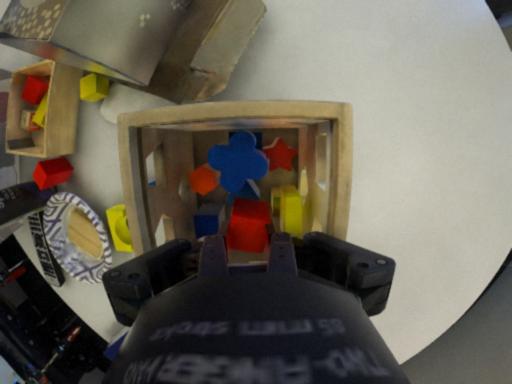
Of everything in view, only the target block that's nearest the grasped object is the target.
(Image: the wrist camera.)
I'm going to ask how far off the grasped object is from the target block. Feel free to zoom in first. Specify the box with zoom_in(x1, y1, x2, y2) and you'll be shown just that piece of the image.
zoom_in(200, 150, 310, 260)
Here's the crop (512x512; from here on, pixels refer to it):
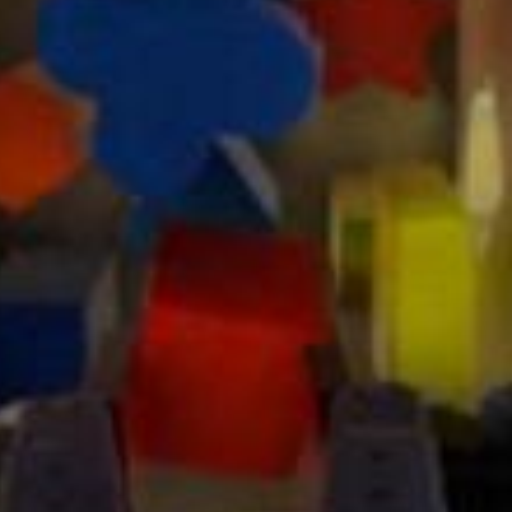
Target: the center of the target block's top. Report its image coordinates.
(200, 233)
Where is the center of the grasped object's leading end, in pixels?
(225, 302)
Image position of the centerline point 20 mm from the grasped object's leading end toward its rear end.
(226, 354)
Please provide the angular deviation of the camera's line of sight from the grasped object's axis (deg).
26
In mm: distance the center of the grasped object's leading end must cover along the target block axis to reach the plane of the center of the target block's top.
Can't tell exactly from this far: probably 9 to 33 mm. A closer look would settle it.
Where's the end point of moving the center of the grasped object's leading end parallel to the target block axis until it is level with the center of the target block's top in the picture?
(232, 255)
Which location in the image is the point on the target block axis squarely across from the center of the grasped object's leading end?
(188, 277)
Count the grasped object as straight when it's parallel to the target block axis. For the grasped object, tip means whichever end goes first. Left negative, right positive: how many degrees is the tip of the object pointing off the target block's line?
-5°
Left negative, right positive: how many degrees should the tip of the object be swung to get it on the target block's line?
5°
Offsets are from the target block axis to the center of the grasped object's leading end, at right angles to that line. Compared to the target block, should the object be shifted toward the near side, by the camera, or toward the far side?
Toward the near side, 3.3 mm.
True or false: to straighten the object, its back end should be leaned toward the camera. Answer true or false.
true
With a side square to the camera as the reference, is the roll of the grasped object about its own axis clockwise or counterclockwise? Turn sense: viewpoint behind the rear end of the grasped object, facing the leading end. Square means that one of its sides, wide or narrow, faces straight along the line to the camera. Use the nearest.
clockwise
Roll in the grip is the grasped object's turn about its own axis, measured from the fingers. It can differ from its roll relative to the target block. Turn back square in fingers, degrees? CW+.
-13°
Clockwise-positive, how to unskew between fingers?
-13°
